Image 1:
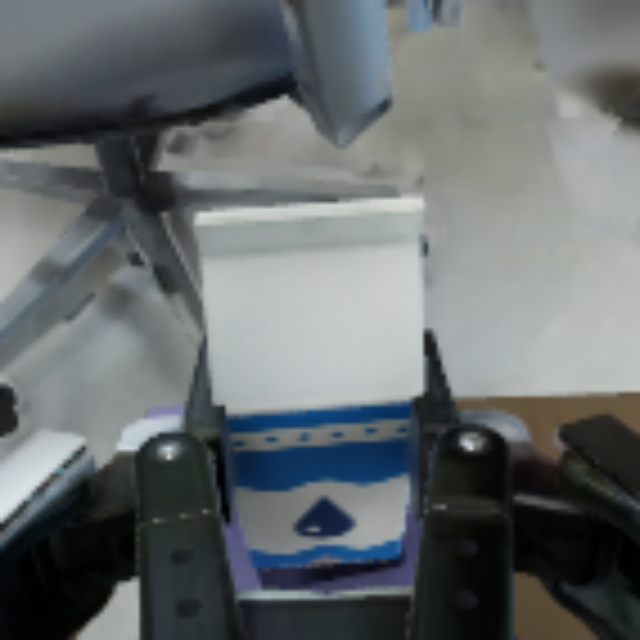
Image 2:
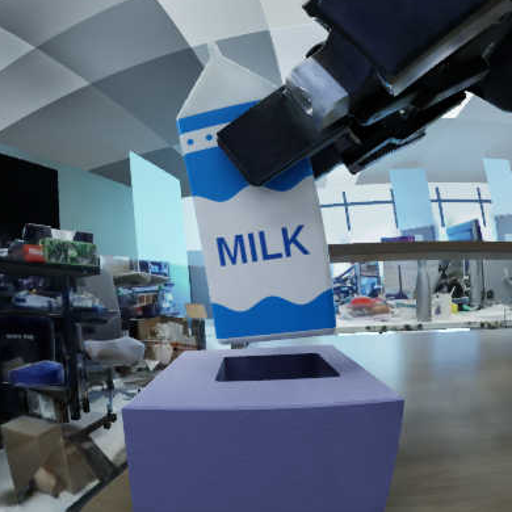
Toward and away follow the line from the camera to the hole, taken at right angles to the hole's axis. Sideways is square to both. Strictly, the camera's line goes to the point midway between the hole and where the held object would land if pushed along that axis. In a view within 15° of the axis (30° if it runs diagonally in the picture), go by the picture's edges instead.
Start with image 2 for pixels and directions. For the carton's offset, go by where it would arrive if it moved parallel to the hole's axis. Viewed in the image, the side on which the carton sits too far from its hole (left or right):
Right

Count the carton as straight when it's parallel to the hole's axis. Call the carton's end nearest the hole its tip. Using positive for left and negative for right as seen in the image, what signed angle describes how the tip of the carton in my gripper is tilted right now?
-4°

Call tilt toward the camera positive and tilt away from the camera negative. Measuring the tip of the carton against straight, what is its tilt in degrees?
-3°

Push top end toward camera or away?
away
